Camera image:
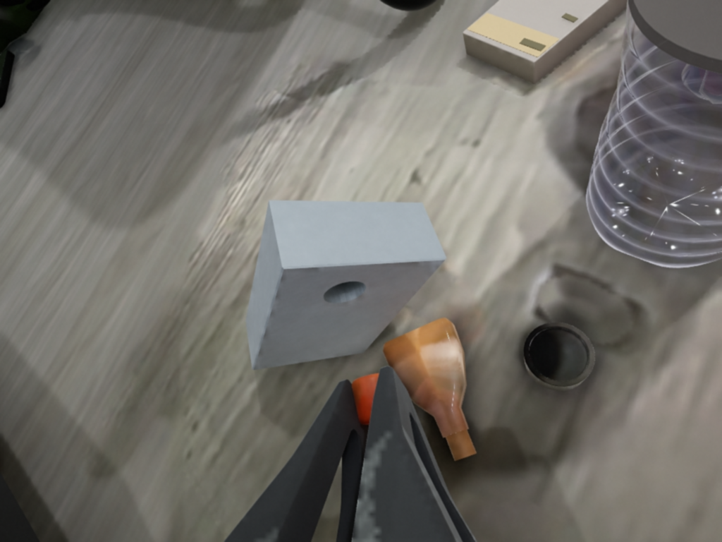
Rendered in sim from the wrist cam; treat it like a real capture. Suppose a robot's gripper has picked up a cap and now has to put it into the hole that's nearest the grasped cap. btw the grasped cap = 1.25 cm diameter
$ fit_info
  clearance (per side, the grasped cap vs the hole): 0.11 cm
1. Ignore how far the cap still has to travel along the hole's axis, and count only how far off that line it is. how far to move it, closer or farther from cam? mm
closer, 7.9 mm
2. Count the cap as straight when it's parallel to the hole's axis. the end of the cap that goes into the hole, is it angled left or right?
right
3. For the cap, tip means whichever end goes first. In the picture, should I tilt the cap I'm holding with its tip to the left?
Yes
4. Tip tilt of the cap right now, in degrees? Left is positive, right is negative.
-4°
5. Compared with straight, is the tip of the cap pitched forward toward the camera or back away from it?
The tip is pitched forward toward the camera.
